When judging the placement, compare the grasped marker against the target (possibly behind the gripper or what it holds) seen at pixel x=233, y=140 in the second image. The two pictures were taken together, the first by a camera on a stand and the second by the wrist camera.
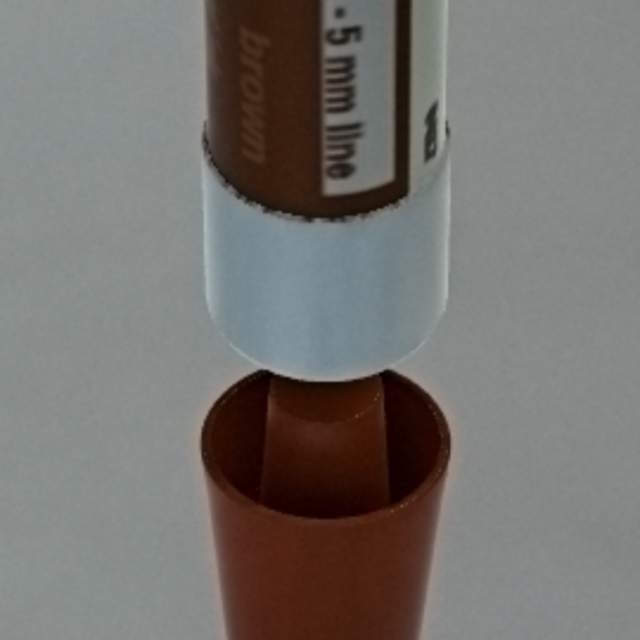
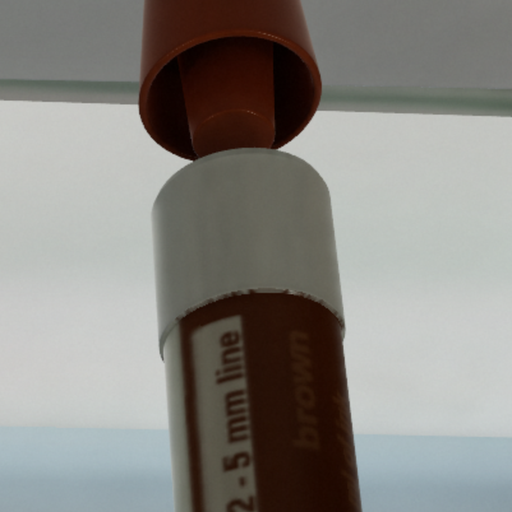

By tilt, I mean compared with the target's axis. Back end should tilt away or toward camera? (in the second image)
toward
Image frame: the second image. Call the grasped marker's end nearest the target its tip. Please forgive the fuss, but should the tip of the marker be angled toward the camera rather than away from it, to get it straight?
No
